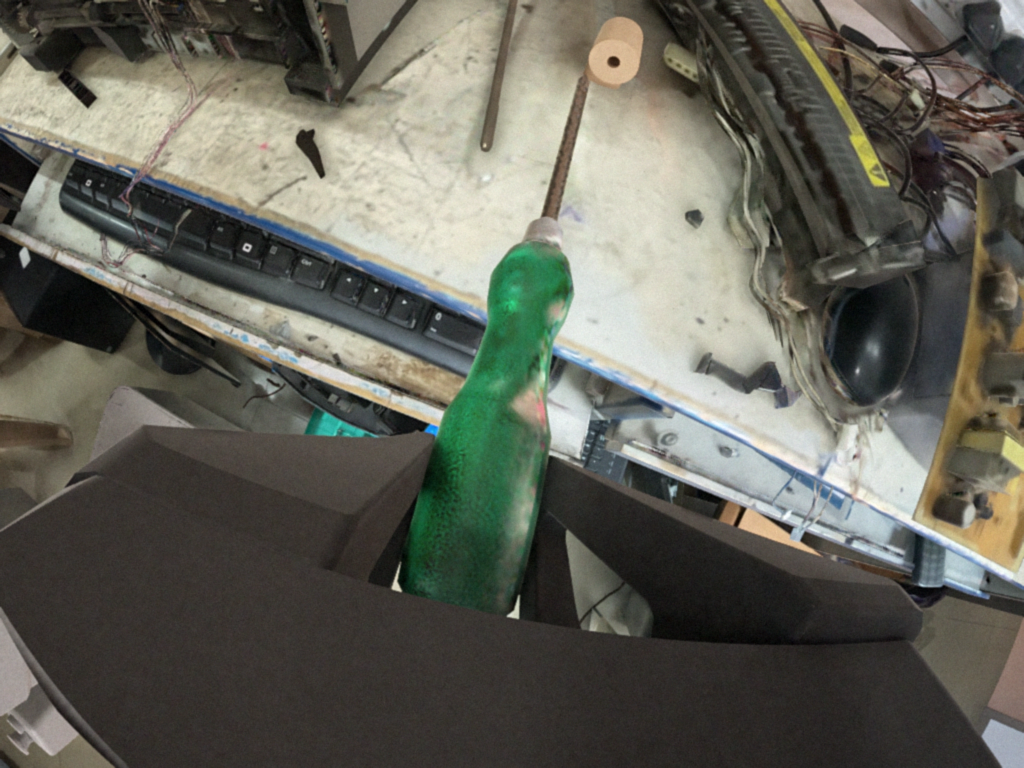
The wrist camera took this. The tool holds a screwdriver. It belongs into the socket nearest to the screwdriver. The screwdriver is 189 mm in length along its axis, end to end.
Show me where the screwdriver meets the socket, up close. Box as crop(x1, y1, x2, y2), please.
crop(540, 30, 640, 130)
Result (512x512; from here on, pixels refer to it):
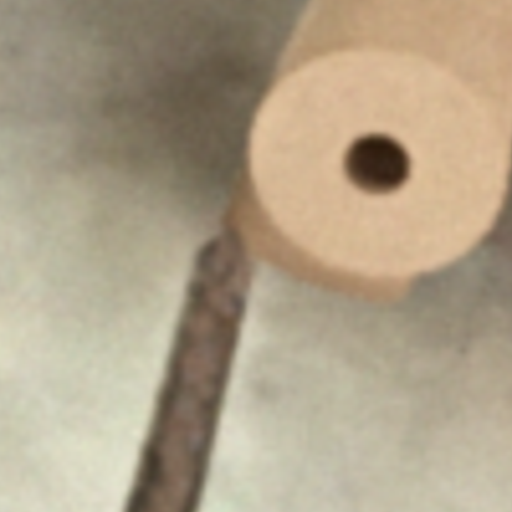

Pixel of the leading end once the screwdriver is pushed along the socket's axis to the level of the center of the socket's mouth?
[262, 160]

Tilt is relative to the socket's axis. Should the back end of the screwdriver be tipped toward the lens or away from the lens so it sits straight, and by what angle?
Toward the lens, 5°

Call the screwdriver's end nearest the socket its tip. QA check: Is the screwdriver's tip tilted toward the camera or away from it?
The tip is tilted 5° toward the camera.

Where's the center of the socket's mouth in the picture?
[376, 164]

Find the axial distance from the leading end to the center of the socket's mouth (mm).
19.6 mm

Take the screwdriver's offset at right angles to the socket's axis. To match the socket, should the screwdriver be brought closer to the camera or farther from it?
Closer

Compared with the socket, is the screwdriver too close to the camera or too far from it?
Too far

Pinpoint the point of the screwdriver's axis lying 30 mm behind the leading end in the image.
[185, 420]

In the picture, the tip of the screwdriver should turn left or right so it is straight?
right

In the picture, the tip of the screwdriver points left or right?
left

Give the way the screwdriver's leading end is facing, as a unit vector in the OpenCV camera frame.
[0.21, -0.89, 0.41]

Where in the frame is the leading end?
[230, 235]
